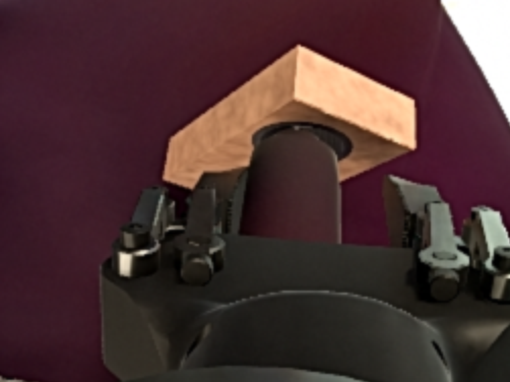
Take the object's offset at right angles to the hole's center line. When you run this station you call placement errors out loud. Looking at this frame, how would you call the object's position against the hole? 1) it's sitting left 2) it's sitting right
1

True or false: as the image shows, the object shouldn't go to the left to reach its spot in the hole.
True

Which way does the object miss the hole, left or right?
left

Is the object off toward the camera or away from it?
toward

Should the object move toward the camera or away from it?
away

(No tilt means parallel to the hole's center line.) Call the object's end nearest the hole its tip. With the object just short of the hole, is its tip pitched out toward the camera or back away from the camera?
Back away from the camera

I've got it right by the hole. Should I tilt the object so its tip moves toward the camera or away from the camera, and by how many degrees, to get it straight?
Tip toward the camera, 13°
